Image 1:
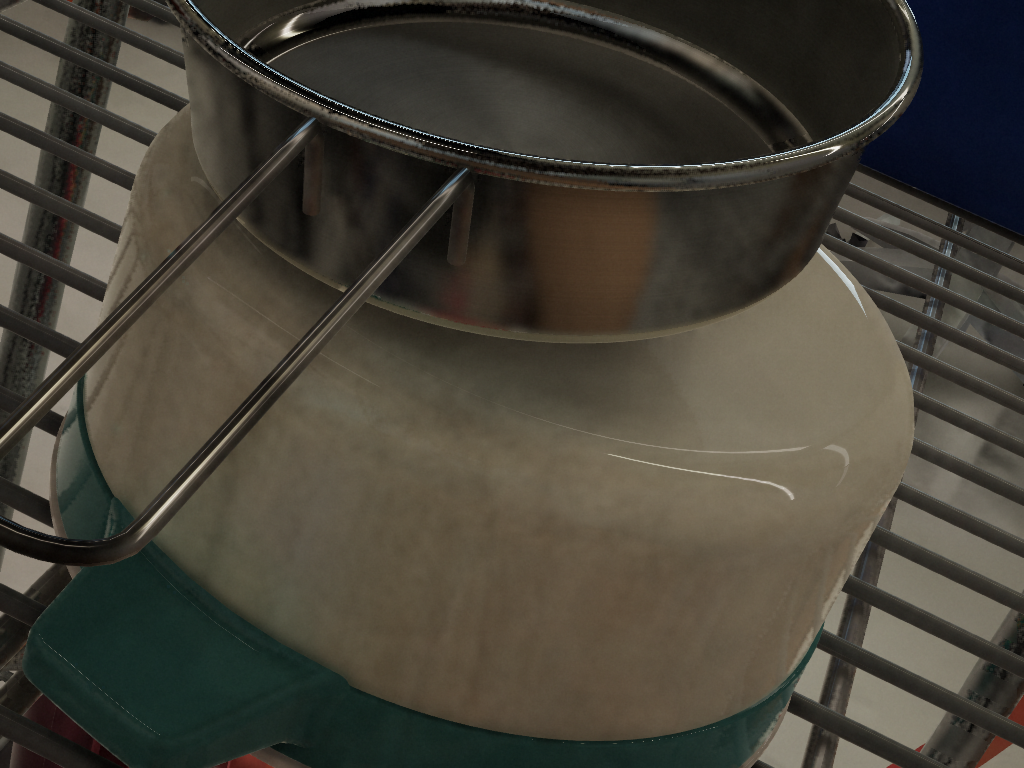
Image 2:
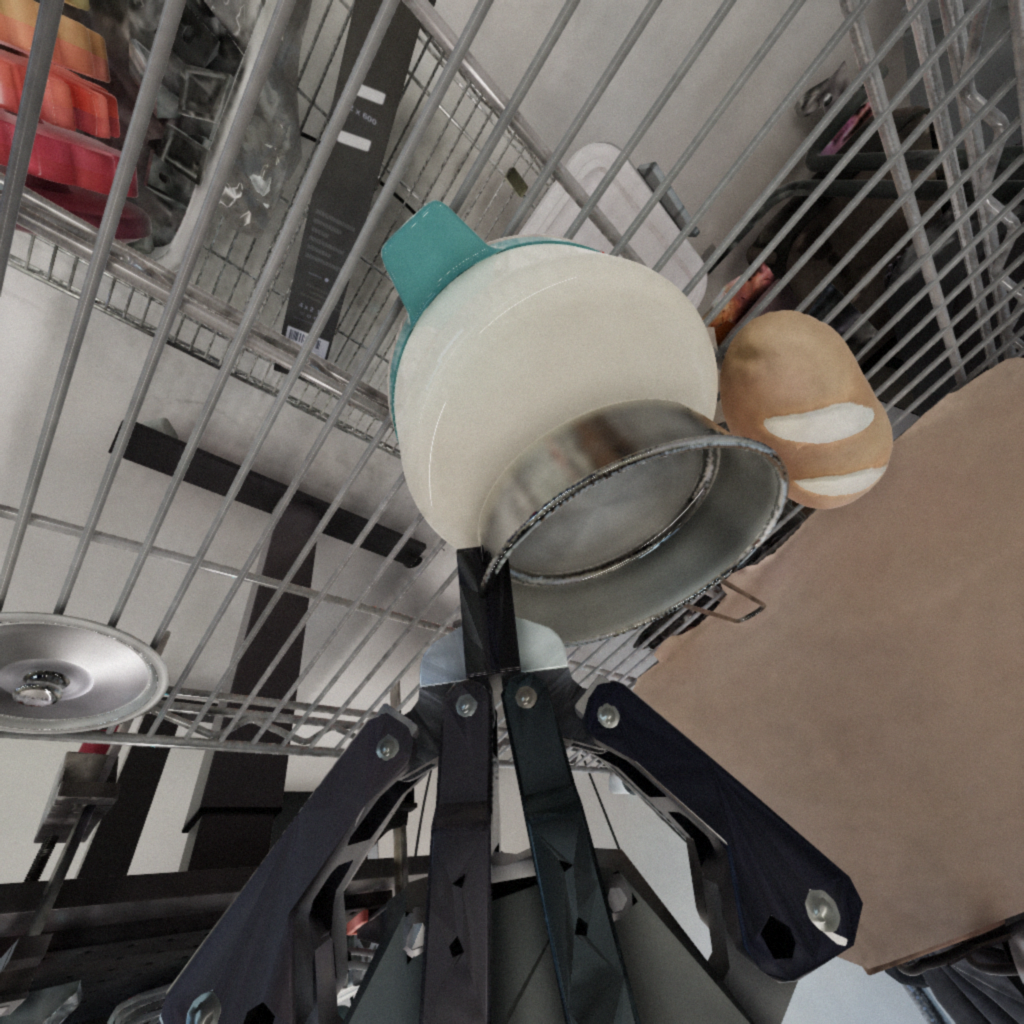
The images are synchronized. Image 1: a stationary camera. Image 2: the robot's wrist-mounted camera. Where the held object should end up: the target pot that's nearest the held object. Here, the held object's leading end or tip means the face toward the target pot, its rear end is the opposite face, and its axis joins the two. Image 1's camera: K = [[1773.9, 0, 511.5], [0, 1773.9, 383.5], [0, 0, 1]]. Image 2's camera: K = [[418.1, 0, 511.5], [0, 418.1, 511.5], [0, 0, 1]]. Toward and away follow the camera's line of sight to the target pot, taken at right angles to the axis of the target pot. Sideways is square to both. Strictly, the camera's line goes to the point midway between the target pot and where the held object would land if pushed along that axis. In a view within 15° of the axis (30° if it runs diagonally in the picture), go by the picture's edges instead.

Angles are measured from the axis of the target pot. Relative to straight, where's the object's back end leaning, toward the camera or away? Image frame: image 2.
It's leaning away from the camera.
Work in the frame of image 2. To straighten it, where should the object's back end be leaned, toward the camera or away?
It should be leaned toward the camera.
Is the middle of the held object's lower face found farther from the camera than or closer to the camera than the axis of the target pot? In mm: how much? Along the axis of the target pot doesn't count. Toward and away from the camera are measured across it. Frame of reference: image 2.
Farther, 12.8 mm
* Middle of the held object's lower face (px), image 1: [512, 161]
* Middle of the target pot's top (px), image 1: [558, 235]
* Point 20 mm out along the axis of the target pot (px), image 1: [605, 117]
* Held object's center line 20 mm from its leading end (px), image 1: [534, 31]
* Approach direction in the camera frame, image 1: [-0.32, 0.80, 0.51]
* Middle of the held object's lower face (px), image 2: [596, 503]
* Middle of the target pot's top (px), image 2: [577, 454]
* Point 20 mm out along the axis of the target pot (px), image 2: [601, 483]
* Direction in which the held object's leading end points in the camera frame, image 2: [-0.29, -0.72, 0.63]
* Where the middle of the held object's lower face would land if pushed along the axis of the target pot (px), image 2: [582, 484]
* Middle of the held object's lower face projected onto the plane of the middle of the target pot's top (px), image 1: [483, 238]
